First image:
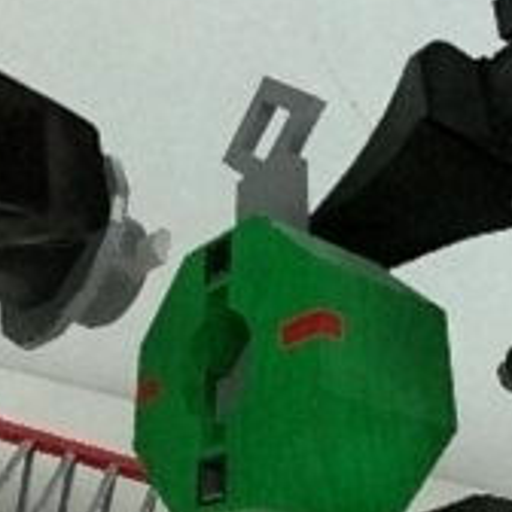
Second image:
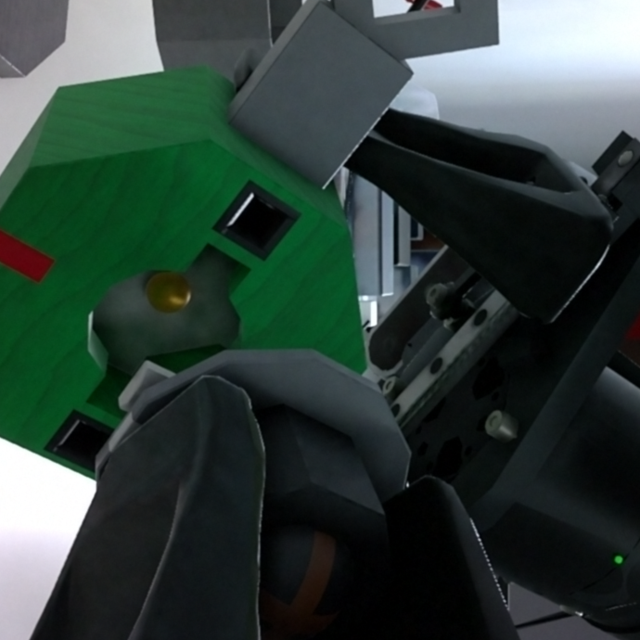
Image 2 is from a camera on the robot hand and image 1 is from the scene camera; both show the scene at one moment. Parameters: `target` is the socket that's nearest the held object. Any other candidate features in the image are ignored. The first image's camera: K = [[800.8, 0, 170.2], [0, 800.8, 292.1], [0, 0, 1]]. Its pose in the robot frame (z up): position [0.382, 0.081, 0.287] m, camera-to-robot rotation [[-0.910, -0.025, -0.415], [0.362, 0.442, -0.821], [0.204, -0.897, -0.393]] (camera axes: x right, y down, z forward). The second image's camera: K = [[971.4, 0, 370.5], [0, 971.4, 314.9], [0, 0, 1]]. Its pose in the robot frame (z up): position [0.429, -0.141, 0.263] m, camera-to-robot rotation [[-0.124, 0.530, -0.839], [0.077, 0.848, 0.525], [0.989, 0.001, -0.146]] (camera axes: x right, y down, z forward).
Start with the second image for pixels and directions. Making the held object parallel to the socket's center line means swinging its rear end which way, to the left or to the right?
Left

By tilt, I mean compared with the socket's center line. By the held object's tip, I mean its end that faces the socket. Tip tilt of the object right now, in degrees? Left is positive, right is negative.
+7°

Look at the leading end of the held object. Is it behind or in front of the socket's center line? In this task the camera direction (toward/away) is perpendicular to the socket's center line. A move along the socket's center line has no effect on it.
In front

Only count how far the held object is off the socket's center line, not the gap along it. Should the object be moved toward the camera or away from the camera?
away from the camera

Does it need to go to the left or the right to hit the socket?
left

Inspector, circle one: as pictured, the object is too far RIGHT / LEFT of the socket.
Right

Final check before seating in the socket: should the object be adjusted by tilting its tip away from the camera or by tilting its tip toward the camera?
It should be adjusted by tilting its tip 2° toward the camera.

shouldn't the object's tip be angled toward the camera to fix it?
yes
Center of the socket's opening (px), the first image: (215, 362)
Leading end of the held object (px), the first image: (119, 278)
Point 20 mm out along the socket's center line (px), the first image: (140, 341)
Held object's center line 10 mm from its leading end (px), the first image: (78, 258)
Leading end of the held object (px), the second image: (239, 425)
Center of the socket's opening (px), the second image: (167, 336)
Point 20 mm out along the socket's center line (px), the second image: (164, 406)
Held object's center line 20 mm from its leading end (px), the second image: (264, 515)
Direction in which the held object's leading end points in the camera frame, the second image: [-0.27, -0.47, 0.84]
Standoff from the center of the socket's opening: 30.1 mm
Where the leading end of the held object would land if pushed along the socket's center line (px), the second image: (232, 316)
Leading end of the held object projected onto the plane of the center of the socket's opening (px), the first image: (234, 316)

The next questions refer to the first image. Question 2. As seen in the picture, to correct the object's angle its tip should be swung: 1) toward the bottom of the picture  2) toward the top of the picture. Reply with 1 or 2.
2

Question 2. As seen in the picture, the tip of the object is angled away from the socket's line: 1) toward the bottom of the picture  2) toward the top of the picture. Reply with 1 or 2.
1

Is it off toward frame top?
Yes
